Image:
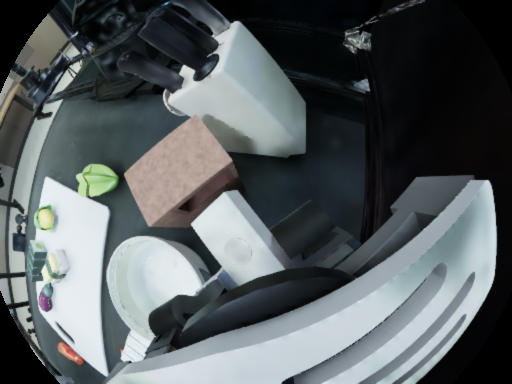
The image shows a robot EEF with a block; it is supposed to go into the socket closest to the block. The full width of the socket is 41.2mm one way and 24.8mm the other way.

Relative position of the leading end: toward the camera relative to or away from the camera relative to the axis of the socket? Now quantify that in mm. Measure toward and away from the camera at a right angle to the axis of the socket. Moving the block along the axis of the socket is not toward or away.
Unclear from this view: probably between 1.0 mm toward and 9.0 mm away. A closer look or another angle would help.
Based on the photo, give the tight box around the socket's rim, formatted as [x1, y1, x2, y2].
[177, 172, 229, 211]
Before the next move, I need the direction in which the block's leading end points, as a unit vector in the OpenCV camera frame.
[-0.62, -0.77, 0.14]
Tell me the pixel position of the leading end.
[213, 206]
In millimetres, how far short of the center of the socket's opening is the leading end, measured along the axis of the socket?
11.0 mm
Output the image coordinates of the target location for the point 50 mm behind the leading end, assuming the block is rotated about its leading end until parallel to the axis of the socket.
[254, 261]
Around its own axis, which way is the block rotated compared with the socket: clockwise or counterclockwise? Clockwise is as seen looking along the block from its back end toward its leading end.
Counterclockwise
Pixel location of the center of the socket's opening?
[205, 194]
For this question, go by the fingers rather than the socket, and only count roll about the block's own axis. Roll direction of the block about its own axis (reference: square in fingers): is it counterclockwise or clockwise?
Counterclockwise
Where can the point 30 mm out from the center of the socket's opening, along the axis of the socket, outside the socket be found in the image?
[228, 227]
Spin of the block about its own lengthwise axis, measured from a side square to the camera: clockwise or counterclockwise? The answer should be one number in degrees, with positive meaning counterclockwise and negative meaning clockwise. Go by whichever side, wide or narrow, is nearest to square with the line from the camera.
29.0
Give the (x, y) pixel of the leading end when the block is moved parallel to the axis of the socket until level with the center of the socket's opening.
[205, 195]
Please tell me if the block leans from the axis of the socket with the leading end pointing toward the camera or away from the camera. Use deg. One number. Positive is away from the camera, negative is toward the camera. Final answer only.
-1.5
